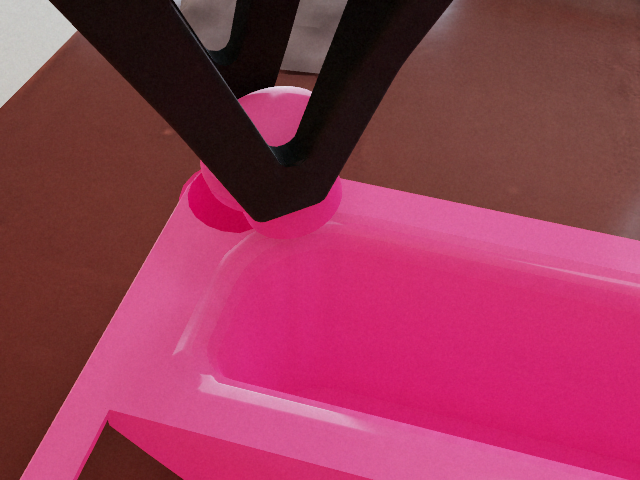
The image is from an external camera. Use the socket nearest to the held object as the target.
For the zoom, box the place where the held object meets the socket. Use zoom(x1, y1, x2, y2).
zoom(140, 60, 460, 380)
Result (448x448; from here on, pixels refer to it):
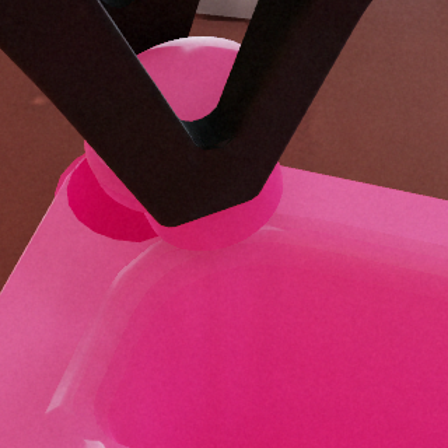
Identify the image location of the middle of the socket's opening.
(141, 189)
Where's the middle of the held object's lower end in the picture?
(214, 193)
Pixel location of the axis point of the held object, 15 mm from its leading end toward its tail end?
(186, 128)
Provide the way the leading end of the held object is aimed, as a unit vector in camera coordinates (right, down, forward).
[0.23, 0.57, 0.79]
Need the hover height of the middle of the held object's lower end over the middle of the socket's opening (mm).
4.7
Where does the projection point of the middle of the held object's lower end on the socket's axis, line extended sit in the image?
(140, 167)
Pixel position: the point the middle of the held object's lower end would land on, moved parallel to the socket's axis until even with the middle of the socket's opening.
(213, 214)
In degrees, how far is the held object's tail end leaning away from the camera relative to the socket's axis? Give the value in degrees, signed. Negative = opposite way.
-6.5
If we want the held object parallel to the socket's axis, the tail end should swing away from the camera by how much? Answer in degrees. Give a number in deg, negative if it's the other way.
6.5
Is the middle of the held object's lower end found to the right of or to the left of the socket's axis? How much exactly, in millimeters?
11.5 mm right
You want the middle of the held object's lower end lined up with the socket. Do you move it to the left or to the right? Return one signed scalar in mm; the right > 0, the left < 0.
-11.5
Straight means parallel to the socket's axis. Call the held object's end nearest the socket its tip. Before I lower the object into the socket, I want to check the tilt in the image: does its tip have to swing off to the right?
No
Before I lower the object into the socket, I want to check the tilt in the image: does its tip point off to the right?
Yes
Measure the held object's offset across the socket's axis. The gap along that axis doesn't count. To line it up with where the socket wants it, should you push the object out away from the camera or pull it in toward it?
Push out
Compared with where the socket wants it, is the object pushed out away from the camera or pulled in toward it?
Pulled in
